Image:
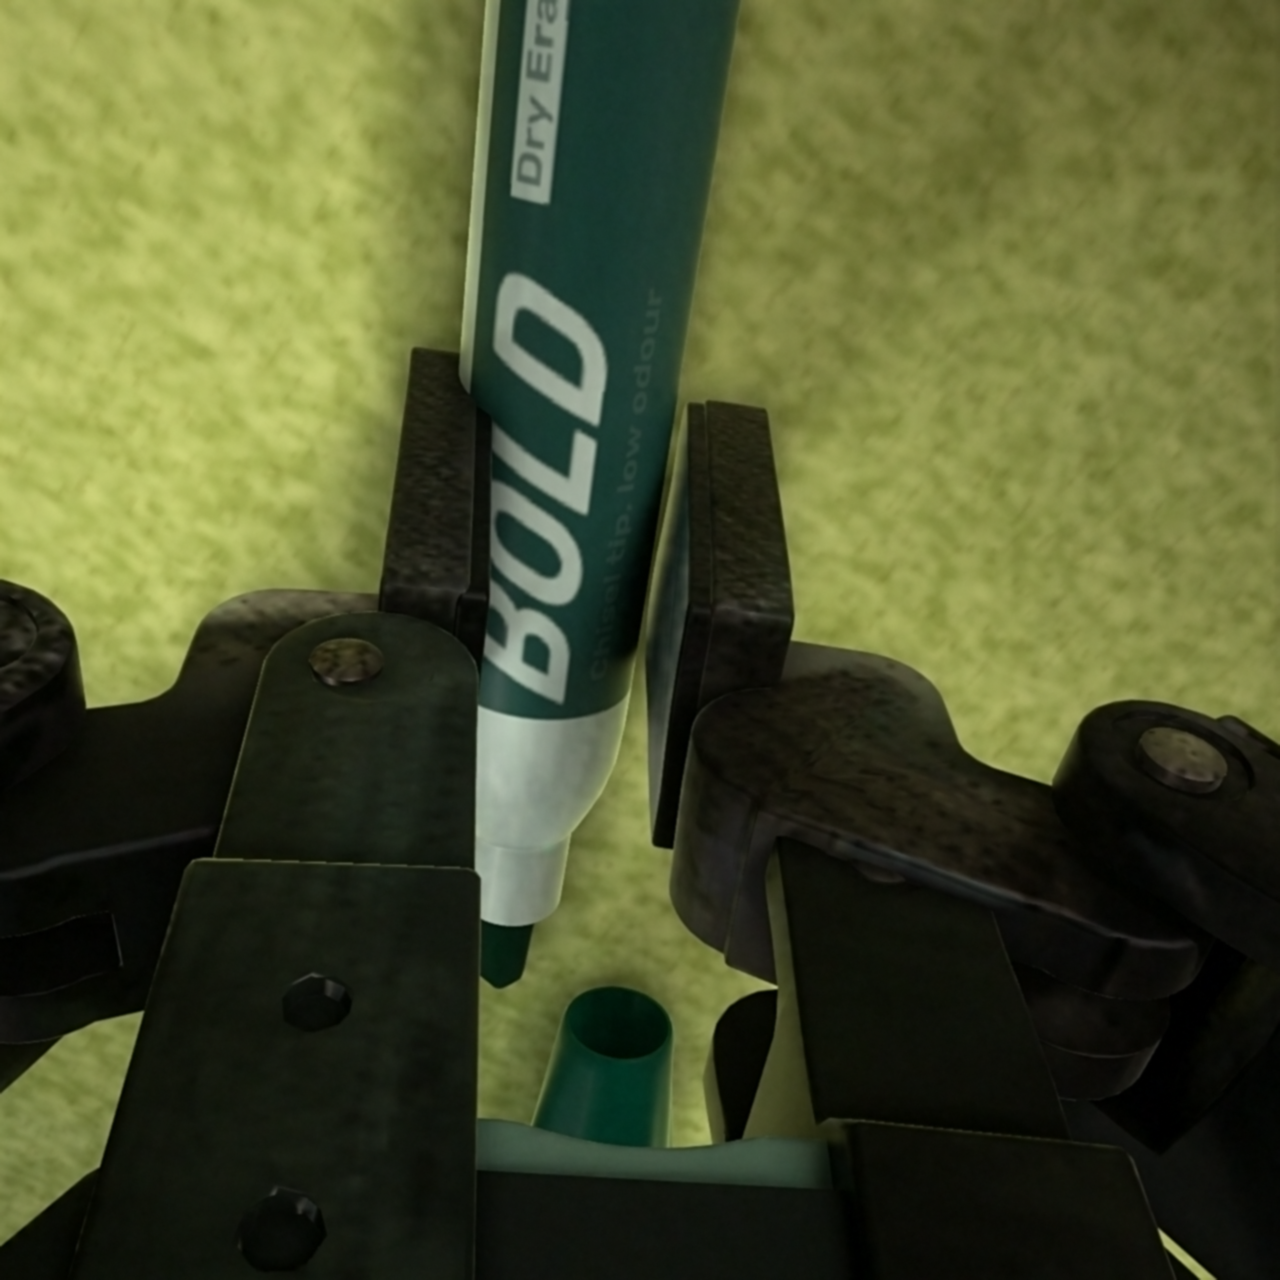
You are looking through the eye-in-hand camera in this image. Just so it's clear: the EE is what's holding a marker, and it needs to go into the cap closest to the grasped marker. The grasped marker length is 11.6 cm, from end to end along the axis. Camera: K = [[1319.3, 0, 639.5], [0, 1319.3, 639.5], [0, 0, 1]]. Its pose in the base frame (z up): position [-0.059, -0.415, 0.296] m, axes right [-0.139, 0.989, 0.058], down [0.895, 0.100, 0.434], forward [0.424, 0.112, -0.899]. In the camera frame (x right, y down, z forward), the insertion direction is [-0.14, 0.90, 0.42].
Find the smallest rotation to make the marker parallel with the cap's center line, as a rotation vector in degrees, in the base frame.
[0, -3, 0]

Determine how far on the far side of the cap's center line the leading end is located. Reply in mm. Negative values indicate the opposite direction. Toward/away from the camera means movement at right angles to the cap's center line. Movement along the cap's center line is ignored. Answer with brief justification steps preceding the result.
Leading end at (499, 983), cap at (618, 1022)
Gap along the axis ≈ 8.0 mm
Pushed straight in, it lands at (492, 1043)
Its miss has a component of 37.7 px nearer to the camera
Scale that way ≈ 6.5 px/mm
Offset = 37.7 / 6.5 = 5.8 mm
Answer: -5.8

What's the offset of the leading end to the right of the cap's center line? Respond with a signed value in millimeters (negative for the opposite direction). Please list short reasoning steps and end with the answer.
Leading end at (499, 983), cap at (618, 1022)
Gap along the axis ≈ 8.0 mm
Pushed straight in, it lands at (492, 1043)
Its miss has a component of 122.5 px to the left
Scale that way ≈ 9.31 px/mm
Offset = 122.5 / 9.31 = 13.2 mm
Answer: -13.2

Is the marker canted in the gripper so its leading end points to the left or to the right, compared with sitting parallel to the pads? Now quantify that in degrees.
left, 1 degree

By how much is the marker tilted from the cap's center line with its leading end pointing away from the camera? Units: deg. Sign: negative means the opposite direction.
+3

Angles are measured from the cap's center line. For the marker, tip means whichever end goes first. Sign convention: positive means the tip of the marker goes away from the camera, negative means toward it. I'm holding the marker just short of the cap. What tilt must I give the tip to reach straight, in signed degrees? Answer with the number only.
-3

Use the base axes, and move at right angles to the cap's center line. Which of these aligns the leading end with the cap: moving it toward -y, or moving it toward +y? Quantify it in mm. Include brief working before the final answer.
Move to the right ≈ 13.2 mm, along [0.00, 0.99, 0.10]
Move further from the camera ≈ 5.8 mm, along [0.00, 0.10, -0.99]
y: 13.2 × 0.99 + 5.8 × 0.1 = 13.6 mm
Answer: +y, 13.6 mm

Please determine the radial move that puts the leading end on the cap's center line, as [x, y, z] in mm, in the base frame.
[0.0, 13.7, -4.4]

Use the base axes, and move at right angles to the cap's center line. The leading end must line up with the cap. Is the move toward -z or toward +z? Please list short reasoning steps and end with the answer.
Move to the right ≈ 13.2 mm, along [0.00, 0.99, 0.10]
Move further from the camera ≈ 5.8 mm, along [0.00, 0.10, -0.99]
z: 13.2 × 0.1 + 5.8 × -0.99 = -4.4 mm
Answer: -z

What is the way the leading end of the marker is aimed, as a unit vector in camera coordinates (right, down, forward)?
[-0.14, 0.87, 0.47]

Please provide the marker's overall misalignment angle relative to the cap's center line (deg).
3 degrees
